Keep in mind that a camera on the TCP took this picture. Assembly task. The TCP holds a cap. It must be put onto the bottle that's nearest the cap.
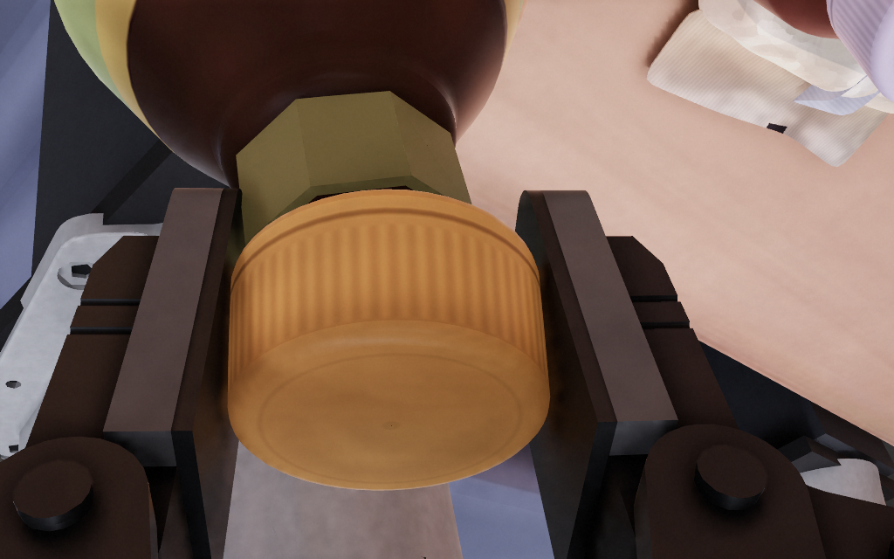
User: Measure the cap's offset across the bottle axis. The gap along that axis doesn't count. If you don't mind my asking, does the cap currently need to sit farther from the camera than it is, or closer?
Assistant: farther

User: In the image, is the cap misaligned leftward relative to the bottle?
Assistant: No

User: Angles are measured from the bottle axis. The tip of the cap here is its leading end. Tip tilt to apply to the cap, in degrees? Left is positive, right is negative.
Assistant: +8°

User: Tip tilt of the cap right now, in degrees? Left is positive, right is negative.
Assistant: -8°

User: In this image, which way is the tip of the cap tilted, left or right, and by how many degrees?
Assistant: Right, 8 degrees
